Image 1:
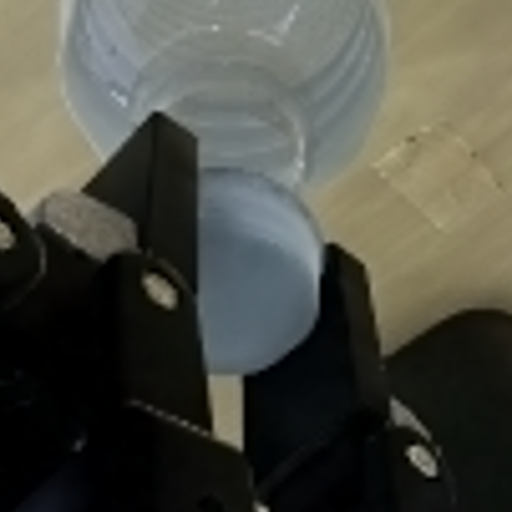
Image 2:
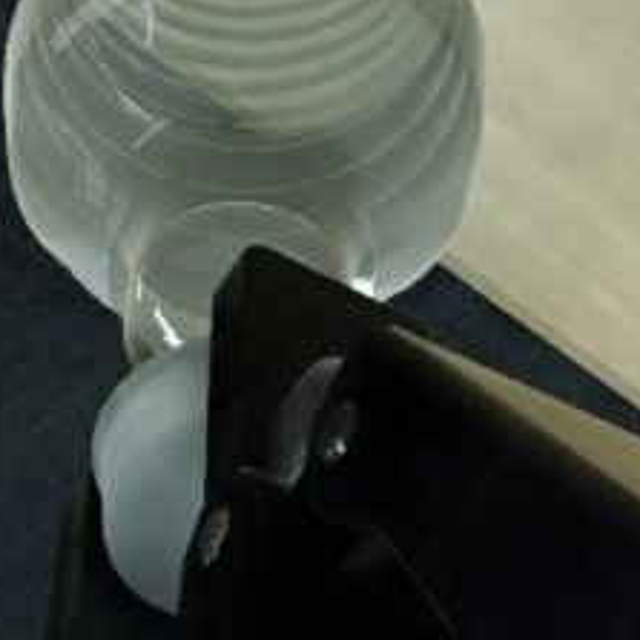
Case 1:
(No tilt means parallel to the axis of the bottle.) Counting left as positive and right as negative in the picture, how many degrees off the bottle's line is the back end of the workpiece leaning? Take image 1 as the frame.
2°

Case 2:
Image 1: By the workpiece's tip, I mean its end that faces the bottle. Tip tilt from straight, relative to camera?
4° toward the camera.

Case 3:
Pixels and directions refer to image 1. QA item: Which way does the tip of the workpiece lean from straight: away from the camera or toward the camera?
The tip leans 4° toward the camera.
